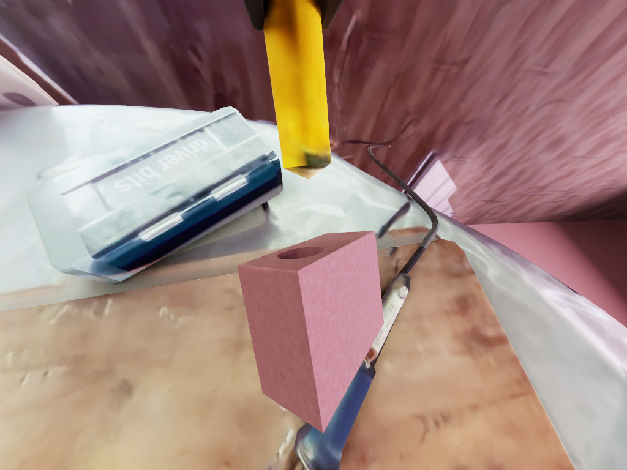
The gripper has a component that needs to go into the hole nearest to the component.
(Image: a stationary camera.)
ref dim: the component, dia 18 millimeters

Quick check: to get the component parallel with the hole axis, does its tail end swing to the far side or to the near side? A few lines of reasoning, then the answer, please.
Leading end at (308, 179)
30 mm back along its center line: (299, 87)
If it were straight, that would be at (297, 95)
The difference has a component of 9.2 px to the near side
At about 1.62 px/mm, that's 9.2 / 1.62 = 5.7 mm
Its tail end leans asin(5.7 / 30) = 11° that way, so its leading end points to the far side
So: far side
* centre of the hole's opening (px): (300, 252)
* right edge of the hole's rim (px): (324, 249)
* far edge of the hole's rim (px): (300, 247)
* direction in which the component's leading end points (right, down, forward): [0.10, 0.94, 0.32]
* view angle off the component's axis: 86°
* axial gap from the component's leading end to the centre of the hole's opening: 27.6 mm
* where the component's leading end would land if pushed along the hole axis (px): (318, 249)
